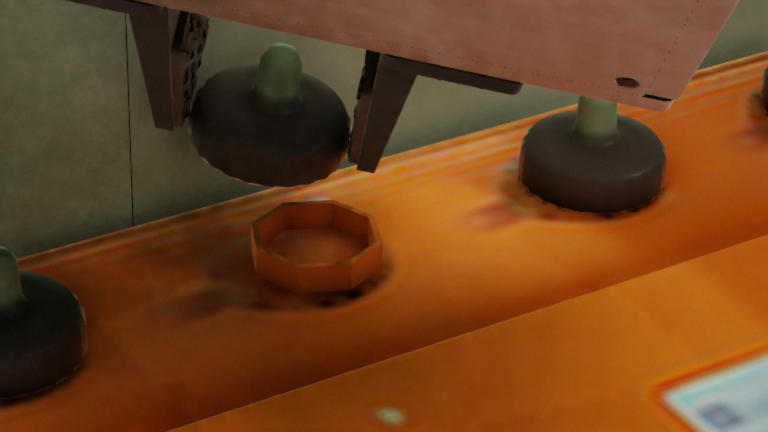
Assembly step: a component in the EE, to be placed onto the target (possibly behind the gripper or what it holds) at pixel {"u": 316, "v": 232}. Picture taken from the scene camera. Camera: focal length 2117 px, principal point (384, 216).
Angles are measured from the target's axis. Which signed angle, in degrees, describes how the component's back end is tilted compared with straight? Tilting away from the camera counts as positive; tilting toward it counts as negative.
-6.0°
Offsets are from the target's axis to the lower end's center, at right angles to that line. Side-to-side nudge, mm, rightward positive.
11.2 mm
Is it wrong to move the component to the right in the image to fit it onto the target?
No
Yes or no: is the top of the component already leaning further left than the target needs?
no
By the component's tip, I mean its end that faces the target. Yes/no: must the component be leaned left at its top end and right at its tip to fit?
yes
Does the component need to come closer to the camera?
Yes.
